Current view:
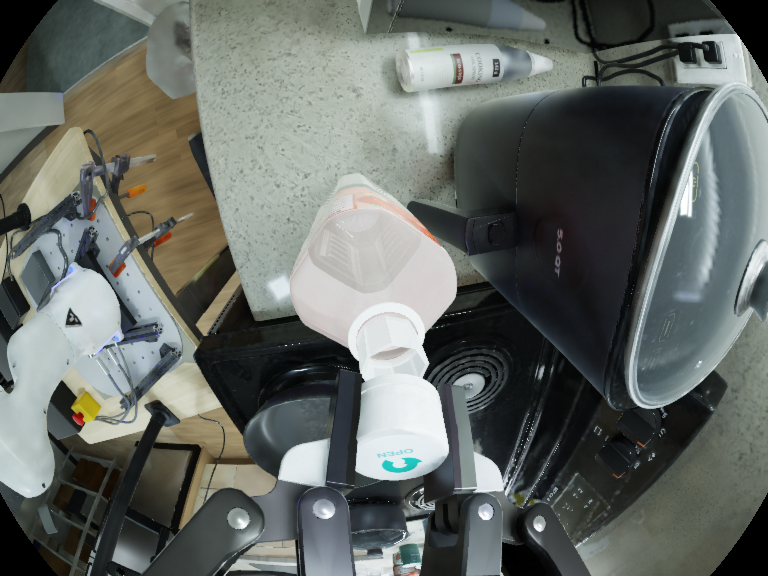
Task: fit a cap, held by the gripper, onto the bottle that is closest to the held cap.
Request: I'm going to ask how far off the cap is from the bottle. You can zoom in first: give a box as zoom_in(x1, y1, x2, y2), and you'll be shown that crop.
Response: zoom_in(300, 290, 490, 480)
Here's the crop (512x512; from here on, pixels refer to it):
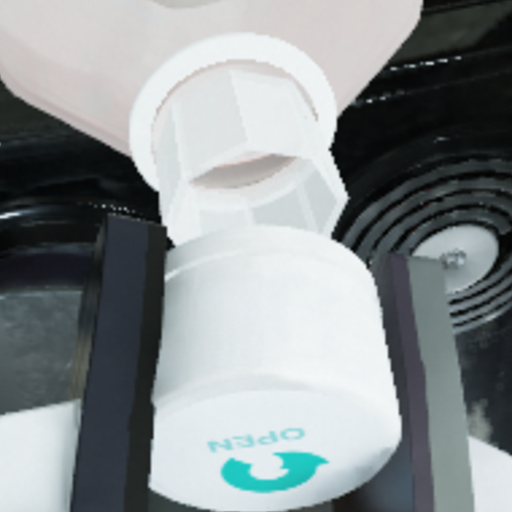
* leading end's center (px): (254, 312)
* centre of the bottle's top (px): (256, 214)
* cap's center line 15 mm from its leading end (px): (264, 409)
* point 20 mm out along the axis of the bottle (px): (282, 325)
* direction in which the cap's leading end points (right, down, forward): [-0.05, -0.45, 0.89]
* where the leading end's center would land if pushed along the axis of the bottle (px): (239, 241)
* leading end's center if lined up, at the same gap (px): (273, 285)
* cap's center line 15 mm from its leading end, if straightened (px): (273, 407)
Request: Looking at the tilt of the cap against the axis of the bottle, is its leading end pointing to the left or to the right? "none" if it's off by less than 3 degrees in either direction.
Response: right
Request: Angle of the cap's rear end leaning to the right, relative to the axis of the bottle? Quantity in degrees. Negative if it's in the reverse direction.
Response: -4
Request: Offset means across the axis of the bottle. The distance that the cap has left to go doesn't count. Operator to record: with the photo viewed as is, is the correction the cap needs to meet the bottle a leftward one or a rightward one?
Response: Rightward
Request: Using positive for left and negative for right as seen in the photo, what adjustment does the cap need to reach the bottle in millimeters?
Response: -3.0 mm
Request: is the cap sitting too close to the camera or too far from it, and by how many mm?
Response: too far from the camera, 4.2 mm
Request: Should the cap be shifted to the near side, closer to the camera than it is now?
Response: Yes
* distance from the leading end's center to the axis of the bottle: 5.2 mm
